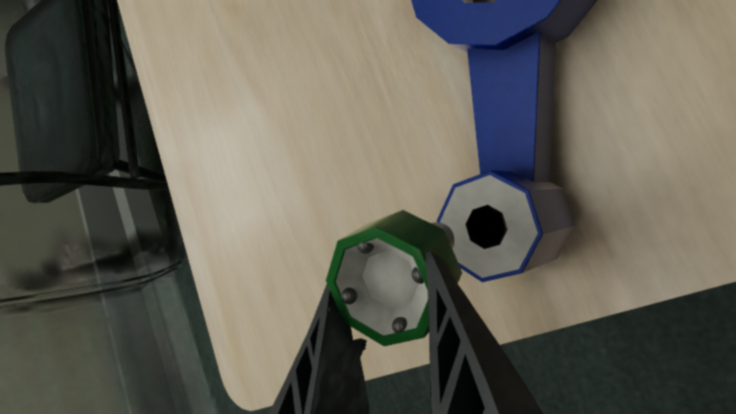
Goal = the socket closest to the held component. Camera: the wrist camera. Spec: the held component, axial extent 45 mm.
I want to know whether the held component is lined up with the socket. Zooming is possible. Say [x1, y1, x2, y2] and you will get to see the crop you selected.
[320, 140, 520, 340]
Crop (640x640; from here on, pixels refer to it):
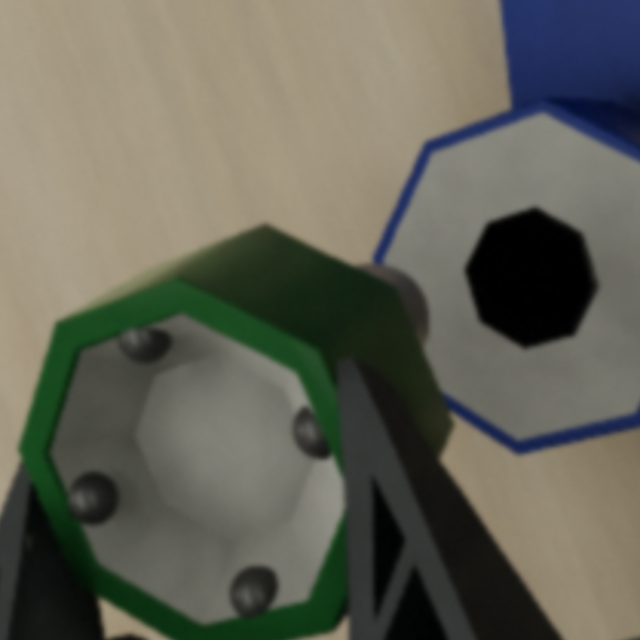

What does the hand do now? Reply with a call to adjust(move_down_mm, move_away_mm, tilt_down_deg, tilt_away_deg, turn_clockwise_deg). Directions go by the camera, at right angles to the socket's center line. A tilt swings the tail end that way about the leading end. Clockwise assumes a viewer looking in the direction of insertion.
adjust(-0.6, -8.9, -13, 6, 0)
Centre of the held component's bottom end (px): [384, 309]
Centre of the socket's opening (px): [529, 278]
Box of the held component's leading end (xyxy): [336, 260, 433, 358]
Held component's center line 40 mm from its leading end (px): [217, 451]
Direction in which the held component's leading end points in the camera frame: [0.46, -0.24, 0.85]
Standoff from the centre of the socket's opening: 16.8 mm
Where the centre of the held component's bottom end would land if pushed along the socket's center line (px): [457, 296]
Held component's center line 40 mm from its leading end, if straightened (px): [150, 351]
